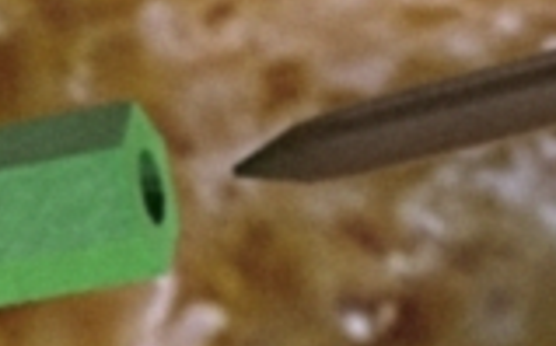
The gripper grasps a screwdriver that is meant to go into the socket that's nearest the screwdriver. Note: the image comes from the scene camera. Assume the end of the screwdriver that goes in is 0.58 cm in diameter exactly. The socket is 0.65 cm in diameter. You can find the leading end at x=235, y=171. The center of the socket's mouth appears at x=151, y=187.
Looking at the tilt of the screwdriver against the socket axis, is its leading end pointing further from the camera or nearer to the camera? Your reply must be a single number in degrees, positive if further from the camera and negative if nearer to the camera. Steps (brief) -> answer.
If it were straight, the screwdriver would be seen about 76° from end-on
It's seen about 55° from end-on
Its rear end leans 76 - 55 = 21° nearer to the camera, so its leading end points further from the camera
=> 21

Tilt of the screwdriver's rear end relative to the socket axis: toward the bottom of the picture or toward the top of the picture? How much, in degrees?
up, 3°

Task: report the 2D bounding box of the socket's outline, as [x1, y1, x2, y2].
[138, 148, 164, 225]

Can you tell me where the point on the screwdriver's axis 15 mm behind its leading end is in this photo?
x=389, y=131

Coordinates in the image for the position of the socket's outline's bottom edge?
x=159, y=226

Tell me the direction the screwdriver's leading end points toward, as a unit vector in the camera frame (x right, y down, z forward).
[-0.79, 0.18, 0.59]

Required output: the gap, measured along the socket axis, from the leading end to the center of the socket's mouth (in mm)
7.1 mm

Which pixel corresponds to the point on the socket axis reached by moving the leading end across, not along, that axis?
x=235, y=170

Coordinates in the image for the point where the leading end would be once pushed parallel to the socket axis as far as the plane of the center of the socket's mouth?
x=151, y=187
